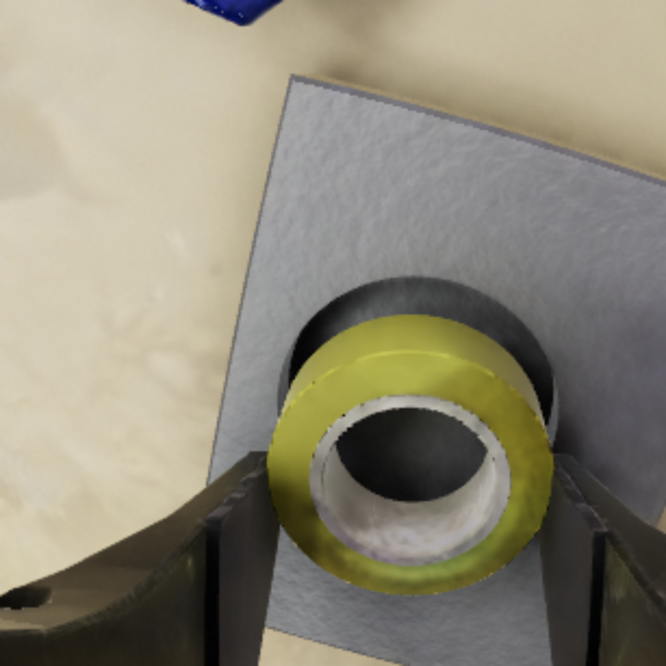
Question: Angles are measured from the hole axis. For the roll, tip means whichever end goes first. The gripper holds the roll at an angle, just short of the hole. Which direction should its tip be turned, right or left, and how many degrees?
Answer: Right, 4 degrees
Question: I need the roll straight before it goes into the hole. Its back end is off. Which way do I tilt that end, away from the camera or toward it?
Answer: Toward the camera.
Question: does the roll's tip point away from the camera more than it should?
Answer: no
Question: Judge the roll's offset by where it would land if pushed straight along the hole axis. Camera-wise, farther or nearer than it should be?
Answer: Farther
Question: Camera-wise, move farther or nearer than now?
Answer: Nearer
